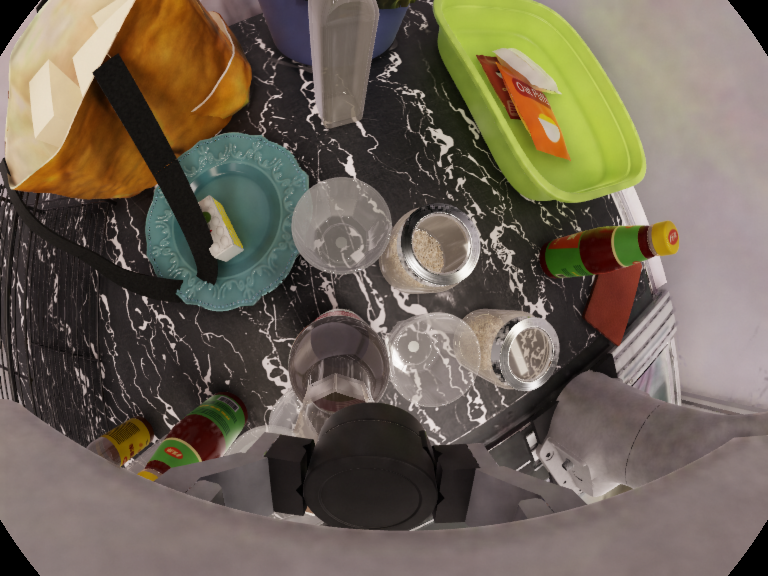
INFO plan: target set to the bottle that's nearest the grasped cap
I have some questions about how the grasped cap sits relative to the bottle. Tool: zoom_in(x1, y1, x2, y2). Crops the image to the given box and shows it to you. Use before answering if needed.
zoom_in(190, 280, 460, 550)
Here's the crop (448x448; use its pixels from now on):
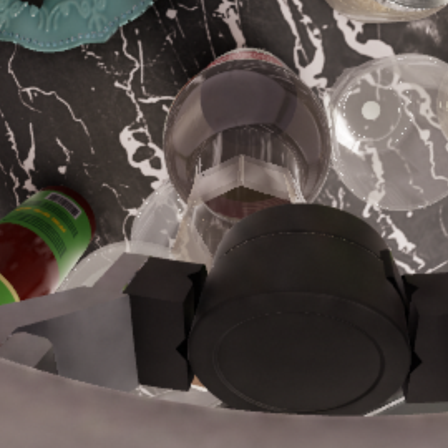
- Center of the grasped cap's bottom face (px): [304, 275]
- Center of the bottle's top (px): [246, 249]
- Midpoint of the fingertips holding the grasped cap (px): [302, 302]
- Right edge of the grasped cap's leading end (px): [394, 270]
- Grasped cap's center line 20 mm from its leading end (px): [299, 354]
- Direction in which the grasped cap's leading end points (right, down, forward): [0.01, -0.19, 0.98]
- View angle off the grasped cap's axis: 40.2°
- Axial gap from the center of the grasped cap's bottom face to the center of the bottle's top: 7.1 mm

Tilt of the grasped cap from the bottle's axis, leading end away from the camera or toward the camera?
Toward

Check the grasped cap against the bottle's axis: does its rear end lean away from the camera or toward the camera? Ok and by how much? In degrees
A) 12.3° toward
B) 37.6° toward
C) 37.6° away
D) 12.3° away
D

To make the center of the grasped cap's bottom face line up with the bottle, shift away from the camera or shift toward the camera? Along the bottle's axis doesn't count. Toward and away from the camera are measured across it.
Toward

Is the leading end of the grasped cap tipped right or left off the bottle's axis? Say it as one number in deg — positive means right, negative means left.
+9.3

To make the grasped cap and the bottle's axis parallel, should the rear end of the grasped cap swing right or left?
Right
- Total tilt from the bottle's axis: 15.4°
